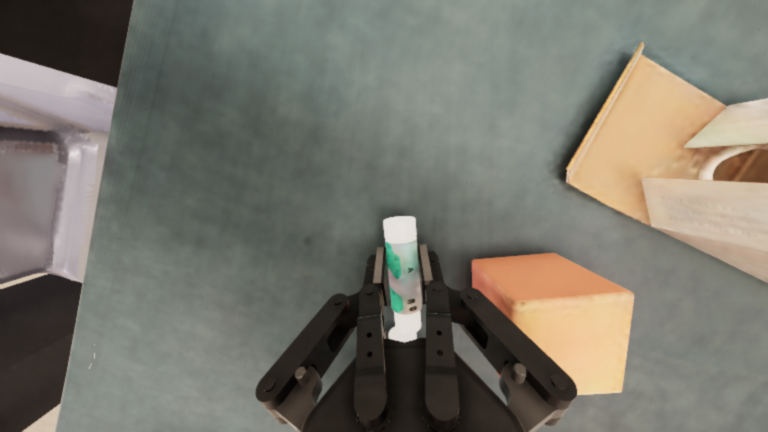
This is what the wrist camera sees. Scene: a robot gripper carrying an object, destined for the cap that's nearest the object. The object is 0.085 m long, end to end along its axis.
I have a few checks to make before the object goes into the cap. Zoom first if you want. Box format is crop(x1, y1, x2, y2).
crop(360, 220, 530, 390)
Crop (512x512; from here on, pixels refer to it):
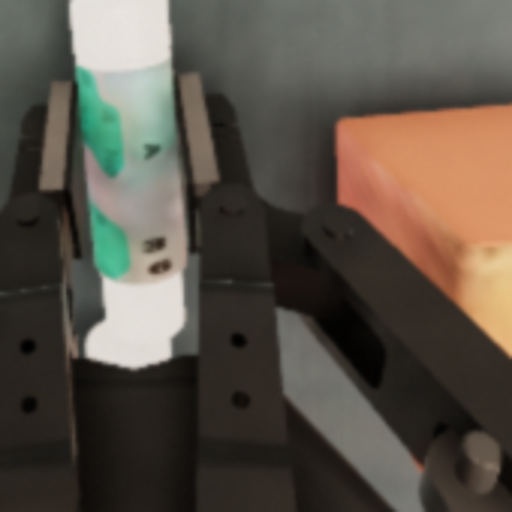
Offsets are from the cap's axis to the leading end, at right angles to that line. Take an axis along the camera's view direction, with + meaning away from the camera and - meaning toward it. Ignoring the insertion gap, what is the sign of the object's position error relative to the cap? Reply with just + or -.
-
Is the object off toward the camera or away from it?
toward
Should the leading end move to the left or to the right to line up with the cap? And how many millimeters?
Left, 5.2 mm
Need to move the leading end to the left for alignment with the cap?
Yes
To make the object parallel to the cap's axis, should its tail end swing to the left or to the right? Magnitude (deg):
Right, 0.8°
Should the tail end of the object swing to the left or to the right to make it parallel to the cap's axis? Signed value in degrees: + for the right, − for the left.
0.8
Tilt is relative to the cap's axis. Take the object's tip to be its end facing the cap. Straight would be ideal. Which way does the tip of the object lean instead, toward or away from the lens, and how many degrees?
Toward the lens, 1.9°
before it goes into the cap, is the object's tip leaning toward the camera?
yes
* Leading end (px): (145, 318)
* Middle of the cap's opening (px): (127, 342)
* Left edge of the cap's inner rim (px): (90, 343)
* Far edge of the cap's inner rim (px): (126, 318)
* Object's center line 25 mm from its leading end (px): (137, 228)
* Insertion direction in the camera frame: [0.08, 0.98, 0.20]
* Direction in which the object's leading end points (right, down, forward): [0.09, 0.98, 0.17]
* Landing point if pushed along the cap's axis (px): (149, 370)
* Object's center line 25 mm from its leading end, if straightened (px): (139, 230)
